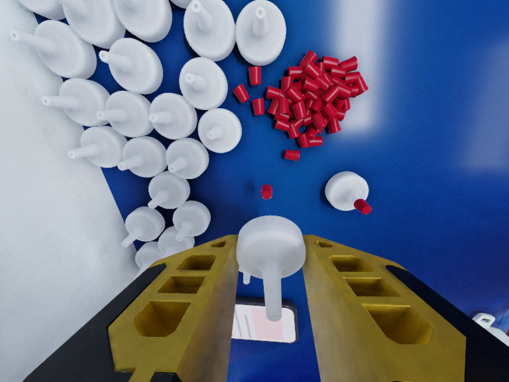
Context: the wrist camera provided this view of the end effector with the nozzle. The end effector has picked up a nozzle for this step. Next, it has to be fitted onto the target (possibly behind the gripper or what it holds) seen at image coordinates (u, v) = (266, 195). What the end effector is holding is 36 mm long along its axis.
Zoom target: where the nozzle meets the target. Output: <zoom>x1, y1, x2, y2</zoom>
<zoom>210, 130, 370, 290</zoom>
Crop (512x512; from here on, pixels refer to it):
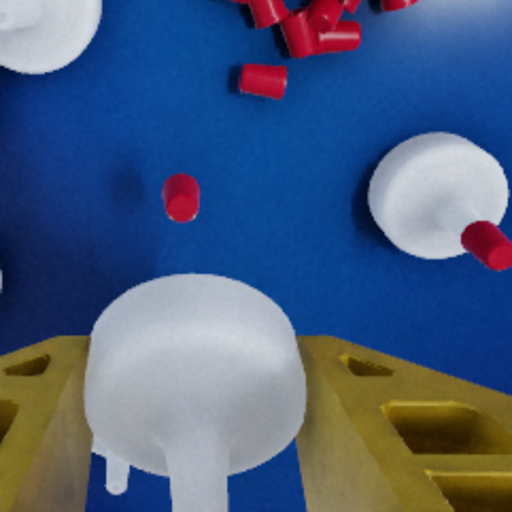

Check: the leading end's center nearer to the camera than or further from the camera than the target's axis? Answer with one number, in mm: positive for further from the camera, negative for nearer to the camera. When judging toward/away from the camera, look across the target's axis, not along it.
8.0

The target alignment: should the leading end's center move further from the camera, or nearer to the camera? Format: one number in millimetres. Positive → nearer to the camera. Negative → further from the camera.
8.0

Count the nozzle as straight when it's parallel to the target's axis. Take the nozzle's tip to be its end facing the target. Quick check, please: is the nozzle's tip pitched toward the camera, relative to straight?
Yes
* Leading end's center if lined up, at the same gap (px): (188, 310)
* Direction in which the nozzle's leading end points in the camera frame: [0.03, -0.51, 0.86]
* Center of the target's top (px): (181, 209)
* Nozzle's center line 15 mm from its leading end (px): (196, 435)
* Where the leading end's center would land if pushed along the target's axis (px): (184, 243)
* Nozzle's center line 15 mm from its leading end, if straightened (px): (196, 423)
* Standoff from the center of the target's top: 39.1 mm
